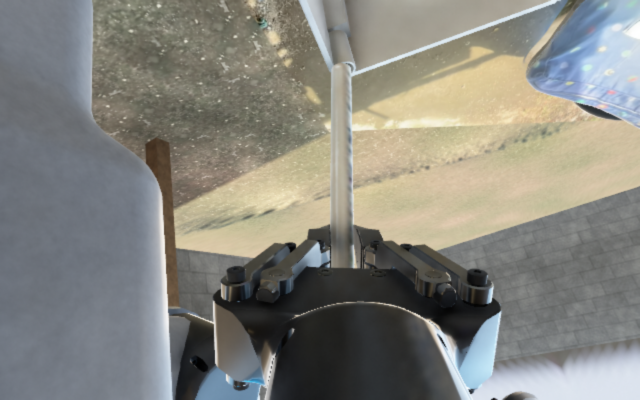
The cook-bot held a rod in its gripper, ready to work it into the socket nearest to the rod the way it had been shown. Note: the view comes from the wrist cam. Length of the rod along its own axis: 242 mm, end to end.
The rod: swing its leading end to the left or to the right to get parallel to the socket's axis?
left

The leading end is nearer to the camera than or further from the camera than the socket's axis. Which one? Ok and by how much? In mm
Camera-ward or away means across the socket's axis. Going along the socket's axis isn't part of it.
6.2 mm nearer

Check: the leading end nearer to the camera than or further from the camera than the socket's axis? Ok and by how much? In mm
6.2 mm nearer

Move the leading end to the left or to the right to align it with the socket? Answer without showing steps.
right

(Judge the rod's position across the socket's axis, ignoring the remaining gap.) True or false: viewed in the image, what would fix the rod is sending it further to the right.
True

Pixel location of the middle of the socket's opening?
[343, 70]

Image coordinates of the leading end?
[341, 69]

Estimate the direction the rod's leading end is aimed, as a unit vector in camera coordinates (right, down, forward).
[0.02, -0.93, 0.36]

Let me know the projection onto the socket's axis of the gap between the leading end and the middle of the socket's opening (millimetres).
3.4

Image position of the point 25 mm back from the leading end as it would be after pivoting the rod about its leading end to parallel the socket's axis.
[348, 97]

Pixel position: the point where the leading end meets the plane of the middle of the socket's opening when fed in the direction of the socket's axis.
[340, 65]
